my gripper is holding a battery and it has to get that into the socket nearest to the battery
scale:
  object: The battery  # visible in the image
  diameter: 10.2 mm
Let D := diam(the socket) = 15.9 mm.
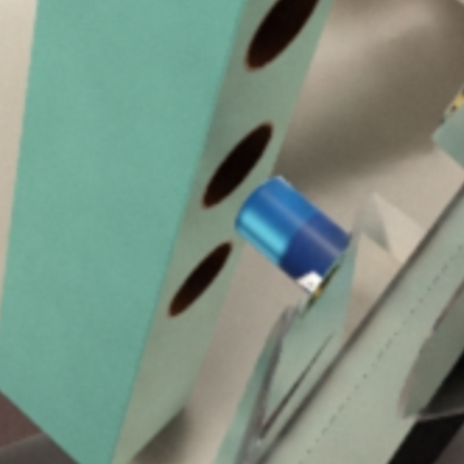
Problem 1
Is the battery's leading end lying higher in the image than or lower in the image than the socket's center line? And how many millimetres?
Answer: Lower, 2.6 mm

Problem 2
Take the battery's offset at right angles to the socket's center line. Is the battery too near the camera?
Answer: Yes

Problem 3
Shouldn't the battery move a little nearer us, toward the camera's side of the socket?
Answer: No

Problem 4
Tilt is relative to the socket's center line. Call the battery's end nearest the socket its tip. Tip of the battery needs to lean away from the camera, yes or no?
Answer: No
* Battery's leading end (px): [256, 202]
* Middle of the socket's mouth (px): [238, 165]
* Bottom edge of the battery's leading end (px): [233, 229]
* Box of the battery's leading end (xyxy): [231, 174, 279, 230]
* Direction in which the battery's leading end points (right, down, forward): [-0.75, -0.56, 0.35]
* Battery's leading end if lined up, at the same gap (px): [275, 195]
